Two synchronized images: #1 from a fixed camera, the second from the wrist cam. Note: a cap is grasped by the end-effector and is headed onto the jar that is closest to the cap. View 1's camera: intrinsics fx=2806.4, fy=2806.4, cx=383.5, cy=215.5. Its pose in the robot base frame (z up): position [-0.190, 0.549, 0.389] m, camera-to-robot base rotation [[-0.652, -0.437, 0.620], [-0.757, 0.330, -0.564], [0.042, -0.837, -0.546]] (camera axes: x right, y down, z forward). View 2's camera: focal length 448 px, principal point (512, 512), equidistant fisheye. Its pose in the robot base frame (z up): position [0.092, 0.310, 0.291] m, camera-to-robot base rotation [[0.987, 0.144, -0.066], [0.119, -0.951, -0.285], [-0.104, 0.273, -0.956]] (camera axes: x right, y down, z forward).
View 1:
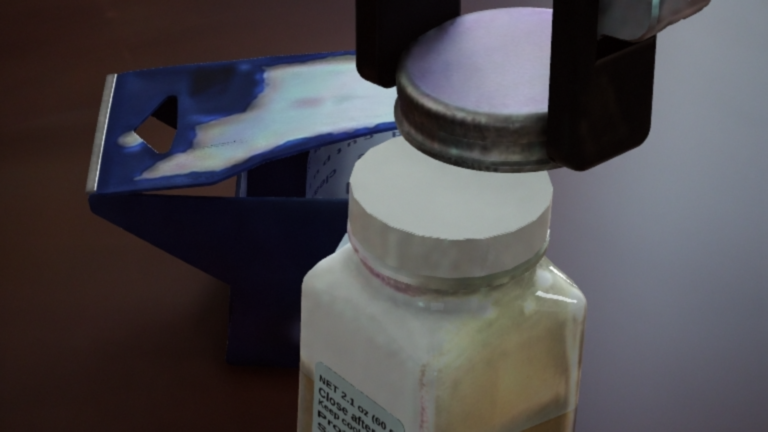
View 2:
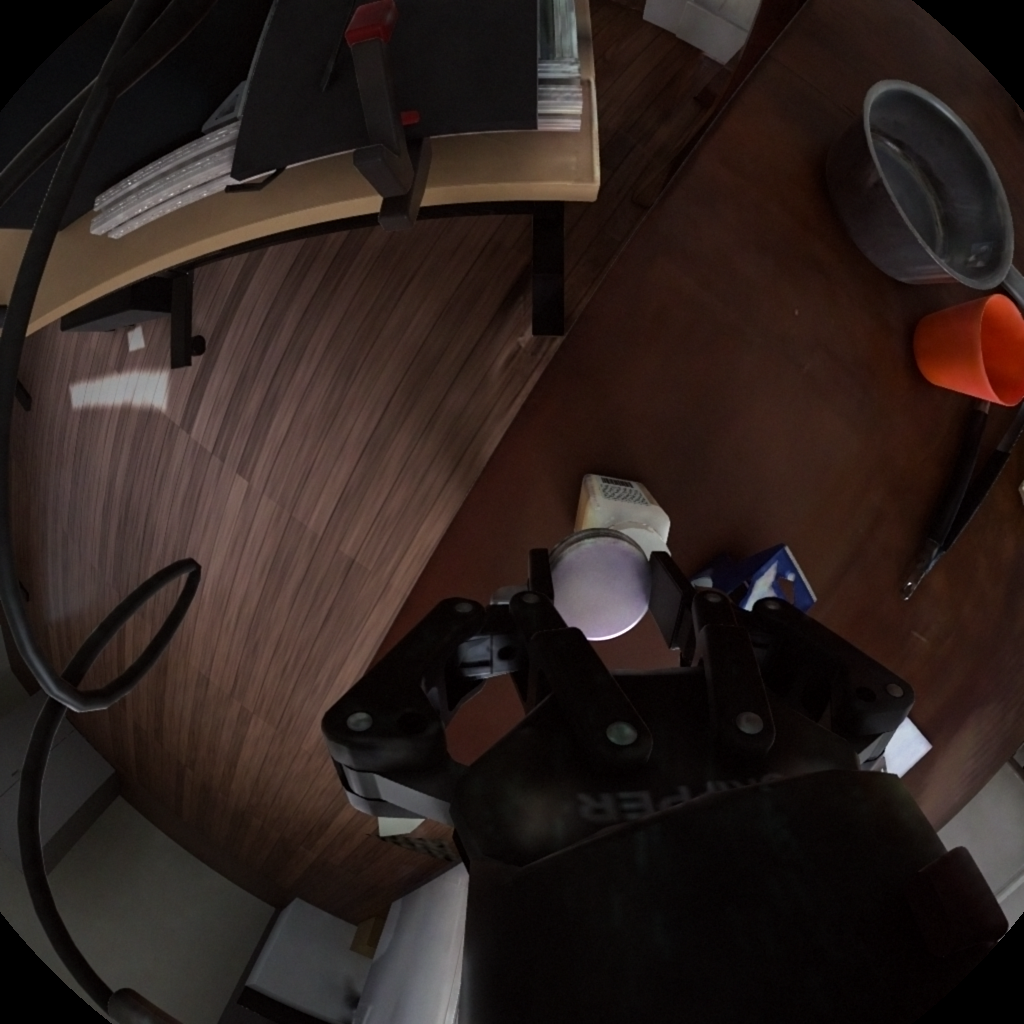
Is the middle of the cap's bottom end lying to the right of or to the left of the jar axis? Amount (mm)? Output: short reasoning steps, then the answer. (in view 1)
Leading end at (517, 112), jar at (451, 183)
Gap along the axis ≈ 26.0 mm
Pushed straight on, it lands at (507, 232)
Its miss has a component of 59.5 px to the right
Scale that way ≈ 5.32 px/mm
Offset = 59.5 / 5.32 = 11.2 mm
So: right, 11.2 mm
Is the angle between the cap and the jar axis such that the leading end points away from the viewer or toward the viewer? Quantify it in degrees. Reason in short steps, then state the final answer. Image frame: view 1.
If it were straight, the cap would be seen about 59° from end-on
It's seen about 61° from end-on
Its rear end leans 61 - 59 = 2° away from the viewer, so its leading end points toward the viewer
So: toward, 2 degrees
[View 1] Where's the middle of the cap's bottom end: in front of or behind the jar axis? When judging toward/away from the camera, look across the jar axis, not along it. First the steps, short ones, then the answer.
View 1: leading end at (517, 112), jar at (451, 183)
View 2: leading end at (595, 581), jar at (630, 568)
Let g be the gap along the axis, d the offset away from view 1's camera, and s the offset to the right in view 1
s ≈ 11.2 mm
In view 1 it looks 13.6 mm out along the axis: 0.85 g + 0.53 d - 0.01 s = 13.6
In view 2 it looks -0.2 mm out along the axis: 0.42 g + 0.88 d + 0.23 s = -0.2
Solving: g = 25.8 mm, d = -15.5 mm
So: in front
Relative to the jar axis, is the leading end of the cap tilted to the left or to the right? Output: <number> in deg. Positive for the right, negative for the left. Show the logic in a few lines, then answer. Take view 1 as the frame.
Leading end at (517, 112)
10 mm back along its center line: (515, 63)
If it were straight, that would be at (520, 64)
The difference has a component of 5.3 px to the left
At about 5.6 px/mm, that's 5.3 / 5.6 = 0.9 mm
Its rear end leans asin(0.9 / 10) = 5° that way, so its leading end points to the right
So: 5
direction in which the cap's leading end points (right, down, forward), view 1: [0.05, 0.85, 0.52]
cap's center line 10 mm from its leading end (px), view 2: (599, 591)
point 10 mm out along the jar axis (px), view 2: (634, 577)
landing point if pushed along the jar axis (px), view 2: (591, 557)
